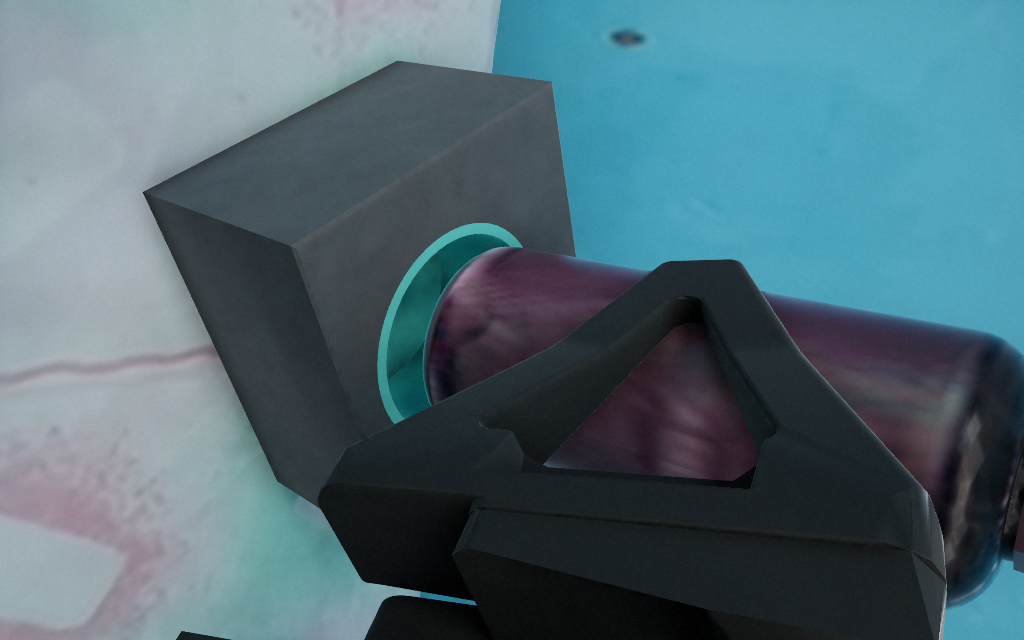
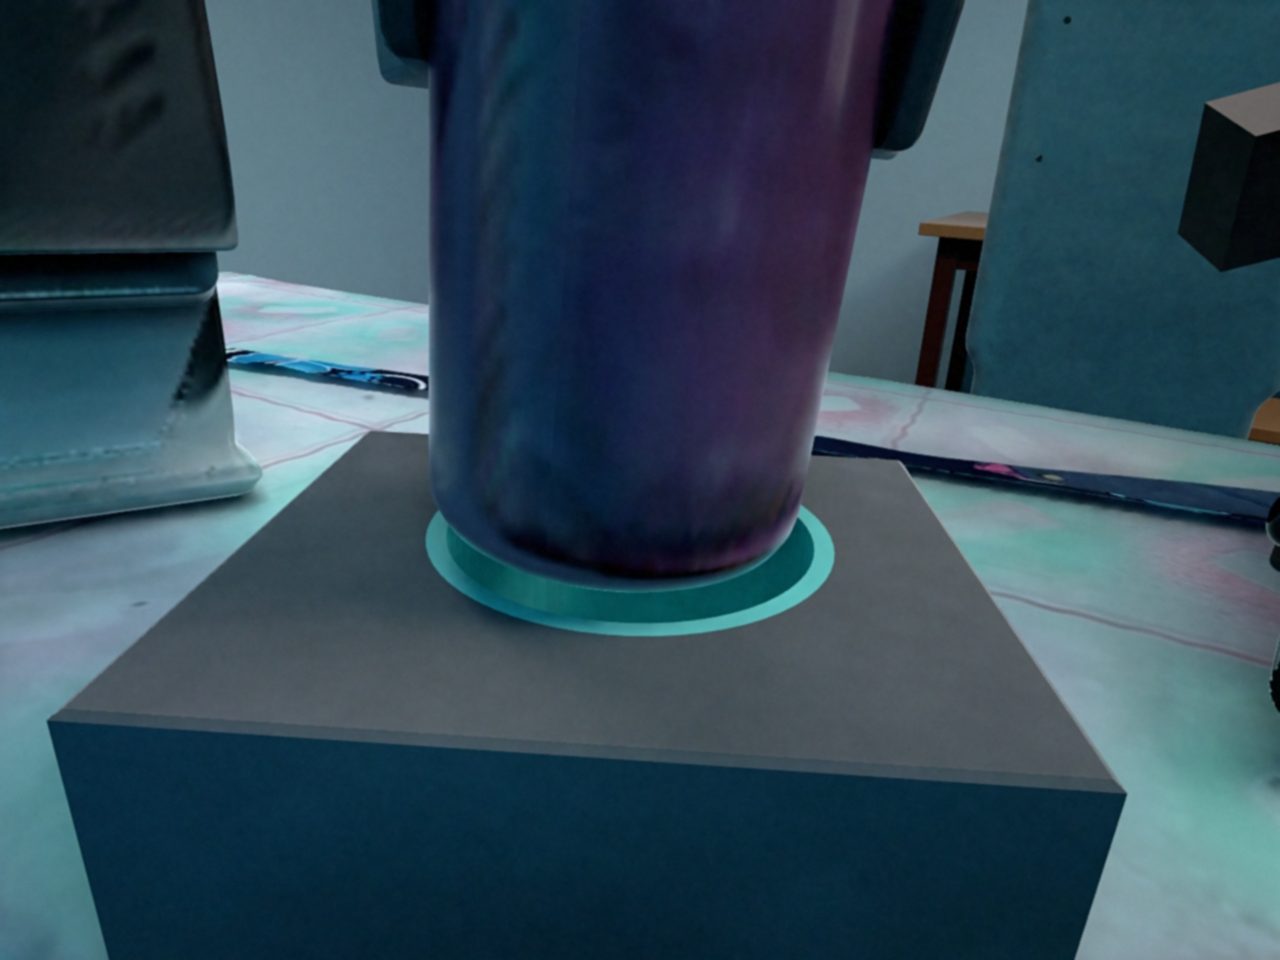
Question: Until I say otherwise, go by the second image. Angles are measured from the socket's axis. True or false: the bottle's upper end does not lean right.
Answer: false
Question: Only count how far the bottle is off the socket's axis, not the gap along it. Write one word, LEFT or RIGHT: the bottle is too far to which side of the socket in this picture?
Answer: LEFT
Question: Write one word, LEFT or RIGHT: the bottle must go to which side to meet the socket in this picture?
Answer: RIGHT
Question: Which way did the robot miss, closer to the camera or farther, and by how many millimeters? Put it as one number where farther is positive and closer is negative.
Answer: -2 mm
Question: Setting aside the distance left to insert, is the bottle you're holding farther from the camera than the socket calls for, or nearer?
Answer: Nearer
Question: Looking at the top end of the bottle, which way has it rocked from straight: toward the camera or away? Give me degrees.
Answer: Toward the camera, 3°
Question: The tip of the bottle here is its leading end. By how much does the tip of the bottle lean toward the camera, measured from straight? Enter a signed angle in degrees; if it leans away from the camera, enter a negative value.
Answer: -3°
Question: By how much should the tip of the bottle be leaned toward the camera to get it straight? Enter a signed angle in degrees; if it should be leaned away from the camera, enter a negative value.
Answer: 3°
